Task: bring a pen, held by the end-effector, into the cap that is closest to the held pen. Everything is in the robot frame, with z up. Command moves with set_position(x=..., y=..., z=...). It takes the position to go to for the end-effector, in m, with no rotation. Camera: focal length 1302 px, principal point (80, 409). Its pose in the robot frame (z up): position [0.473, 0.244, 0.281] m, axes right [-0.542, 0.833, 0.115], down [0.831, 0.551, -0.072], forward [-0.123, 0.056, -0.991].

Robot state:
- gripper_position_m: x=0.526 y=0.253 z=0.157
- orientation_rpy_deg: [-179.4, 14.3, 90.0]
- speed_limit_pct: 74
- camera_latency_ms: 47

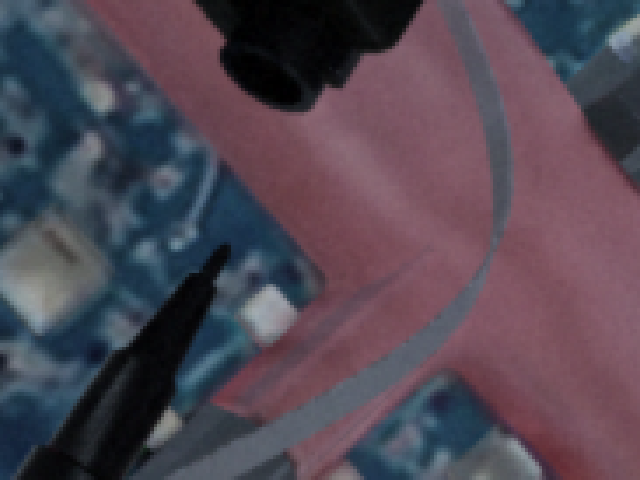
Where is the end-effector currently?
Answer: x=0.526 y=0.253 z=0.157
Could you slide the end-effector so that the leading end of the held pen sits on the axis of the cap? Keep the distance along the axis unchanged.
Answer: set_position(x=0.526, y=0.247, z=0.155)
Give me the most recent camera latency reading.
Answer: 47 ms
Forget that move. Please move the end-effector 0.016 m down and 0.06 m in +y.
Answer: set_position(x=0.526, y=0.313, z=0.141)
